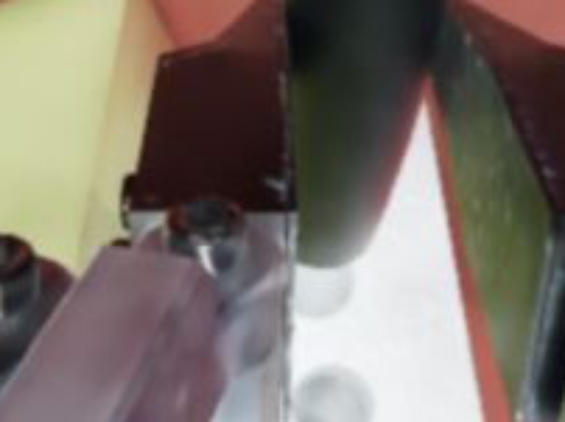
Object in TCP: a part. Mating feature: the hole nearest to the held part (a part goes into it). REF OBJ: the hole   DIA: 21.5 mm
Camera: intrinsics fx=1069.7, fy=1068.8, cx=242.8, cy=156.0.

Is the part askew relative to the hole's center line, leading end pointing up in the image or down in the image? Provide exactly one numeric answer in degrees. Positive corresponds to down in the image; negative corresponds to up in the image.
8

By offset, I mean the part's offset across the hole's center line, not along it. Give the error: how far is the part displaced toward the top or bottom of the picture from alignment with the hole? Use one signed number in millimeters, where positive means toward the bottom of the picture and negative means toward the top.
+8.1 mm

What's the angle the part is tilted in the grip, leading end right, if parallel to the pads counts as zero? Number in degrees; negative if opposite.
0

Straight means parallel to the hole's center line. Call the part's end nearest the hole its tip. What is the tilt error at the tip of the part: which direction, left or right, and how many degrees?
Left, 2°

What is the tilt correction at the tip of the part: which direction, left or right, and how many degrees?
Right, 2°

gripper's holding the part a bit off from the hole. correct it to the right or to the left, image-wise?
to the right
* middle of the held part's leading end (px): [321, 216]
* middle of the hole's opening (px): [314, 278]
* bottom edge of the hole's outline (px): [315, 318]
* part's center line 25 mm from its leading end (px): [332, 156]
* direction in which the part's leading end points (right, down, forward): [0.00, 0.41, 0.91]
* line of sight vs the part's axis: 22°
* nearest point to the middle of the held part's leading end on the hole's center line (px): [327, 170]
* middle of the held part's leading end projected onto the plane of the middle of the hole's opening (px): [310, 308]
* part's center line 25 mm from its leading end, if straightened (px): [326, 177]
